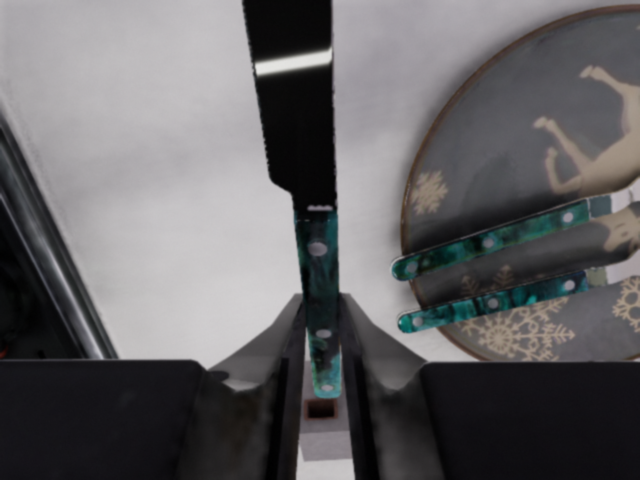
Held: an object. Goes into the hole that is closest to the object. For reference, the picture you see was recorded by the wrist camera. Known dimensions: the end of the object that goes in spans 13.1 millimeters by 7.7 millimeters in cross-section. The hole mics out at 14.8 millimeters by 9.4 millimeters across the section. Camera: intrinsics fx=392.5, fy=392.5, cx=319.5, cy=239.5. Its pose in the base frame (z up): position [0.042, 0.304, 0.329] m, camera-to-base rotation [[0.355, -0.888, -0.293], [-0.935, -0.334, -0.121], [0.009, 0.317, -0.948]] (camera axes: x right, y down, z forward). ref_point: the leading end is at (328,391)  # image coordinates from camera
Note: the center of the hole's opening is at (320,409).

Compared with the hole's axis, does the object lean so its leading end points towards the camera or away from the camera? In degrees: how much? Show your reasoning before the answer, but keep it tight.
Leading end at (328,391)
50 mm back along its center line: (324,337)
If it were straight, that would be at (324,336)
The difference has a component of 0.9 px towards the camera
At about 2.14 px/mm, that's 0.9 / 2.14 = 0.4 mm
Its rear end leans asin(0.4 / 50) = 0° that way
=> 0°
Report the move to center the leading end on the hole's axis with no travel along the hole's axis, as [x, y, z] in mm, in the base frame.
[-1.2, 4.6, -1.5]
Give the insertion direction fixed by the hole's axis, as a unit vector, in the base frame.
[-0.82, -0.37, -0.43]
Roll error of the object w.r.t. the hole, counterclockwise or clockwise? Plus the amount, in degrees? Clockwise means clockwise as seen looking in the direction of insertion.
3° clockwise
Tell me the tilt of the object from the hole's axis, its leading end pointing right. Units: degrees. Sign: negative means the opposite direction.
0
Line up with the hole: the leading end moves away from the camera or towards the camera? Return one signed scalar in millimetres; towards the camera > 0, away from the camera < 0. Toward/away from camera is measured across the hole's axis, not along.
-1.9
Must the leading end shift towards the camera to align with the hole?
No
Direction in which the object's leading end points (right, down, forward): [0.04, 0.71, 0.70]
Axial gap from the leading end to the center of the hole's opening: 24.0 mm
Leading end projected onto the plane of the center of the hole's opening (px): (329,411)
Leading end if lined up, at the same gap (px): (318,388)
